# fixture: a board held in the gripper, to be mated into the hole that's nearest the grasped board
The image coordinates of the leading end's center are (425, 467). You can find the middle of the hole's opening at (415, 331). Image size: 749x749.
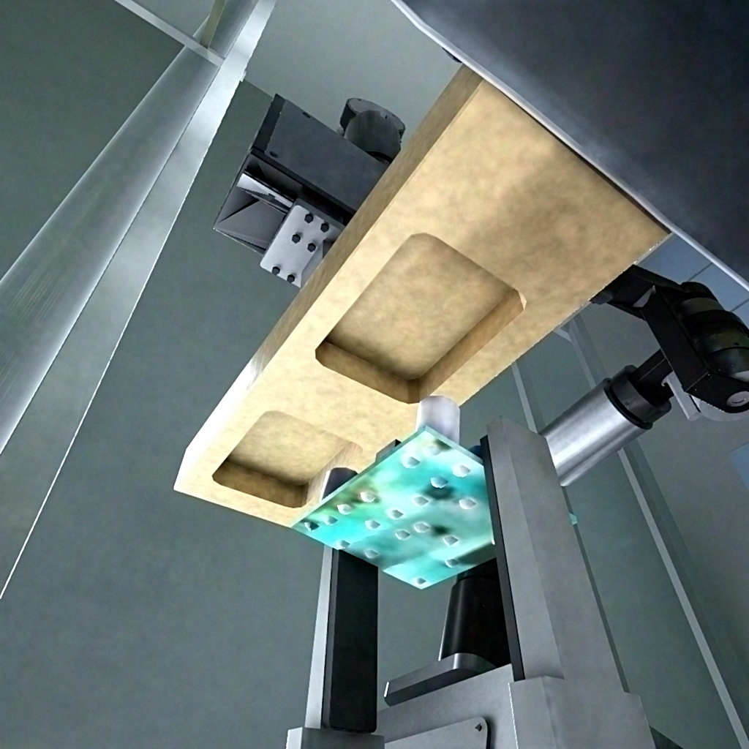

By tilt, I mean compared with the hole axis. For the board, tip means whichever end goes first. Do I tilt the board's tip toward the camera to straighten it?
Yes.
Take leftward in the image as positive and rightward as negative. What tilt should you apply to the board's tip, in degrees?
7°
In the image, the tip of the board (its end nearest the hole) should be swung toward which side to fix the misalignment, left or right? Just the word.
left
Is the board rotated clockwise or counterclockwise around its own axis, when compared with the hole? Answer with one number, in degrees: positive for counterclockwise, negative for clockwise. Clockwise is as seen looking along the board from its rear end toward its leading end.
-2
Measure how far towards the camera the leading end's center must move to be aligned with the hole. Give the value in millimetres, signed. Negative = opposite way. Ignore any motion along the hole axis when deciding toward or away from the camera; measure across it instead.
18
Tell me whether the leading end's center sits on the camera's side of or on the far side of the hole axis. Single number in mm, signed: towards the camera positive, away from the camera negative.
-18
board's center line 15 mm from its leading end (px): (421, 519)
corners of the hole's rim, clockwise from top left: (417, 224), (535, 302), (413, 409), (307, 358)
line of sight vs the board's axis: 54°
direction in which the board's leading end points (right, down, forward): [0.14, -0.69, 0.71]
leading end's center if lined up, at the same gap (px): (421, 421)
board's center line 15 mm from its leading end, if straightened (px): (429, 520)
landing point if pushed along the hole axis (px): (419, 378)
